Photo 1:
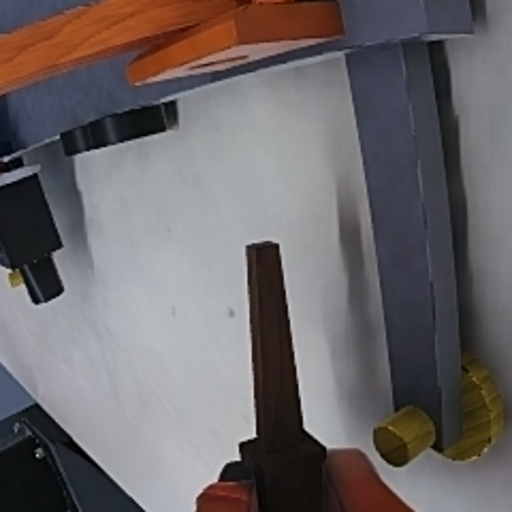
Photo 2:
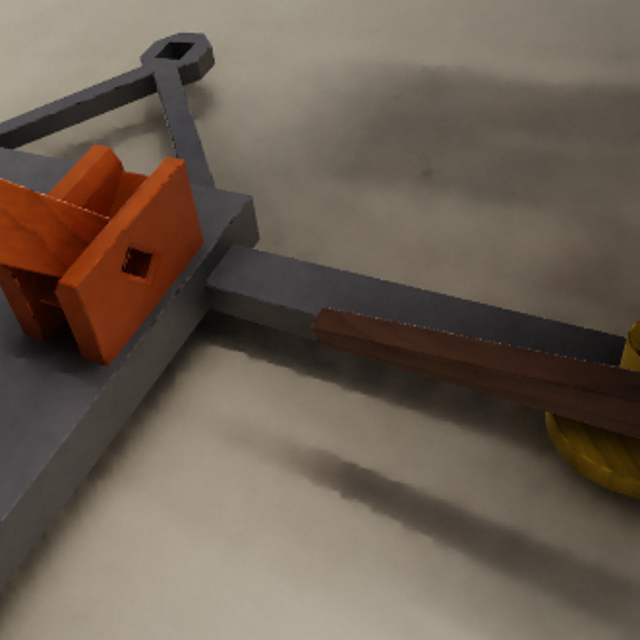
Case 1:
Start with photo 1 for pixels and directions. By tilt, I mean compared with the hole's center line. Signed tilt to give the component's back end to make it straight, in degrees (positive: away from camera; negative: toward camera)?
+2°
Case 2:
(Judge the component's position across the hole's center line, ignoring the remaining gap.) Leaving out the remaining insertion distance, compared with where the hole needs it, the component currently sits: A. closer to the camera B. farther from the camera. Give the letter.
B
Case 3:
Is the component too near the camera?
No
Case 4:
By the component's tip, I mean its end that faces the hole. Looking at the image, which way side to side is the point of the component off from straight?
Right
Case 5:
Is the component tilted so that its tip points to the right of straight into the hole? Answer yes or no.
yes
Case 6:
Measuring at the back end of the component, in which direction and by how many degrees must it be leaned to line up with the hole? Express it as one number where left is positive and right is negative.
-7°
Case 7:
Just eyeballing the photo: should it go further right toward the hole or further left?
It should go further left.
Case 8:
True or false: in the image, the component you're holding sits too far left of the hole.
False
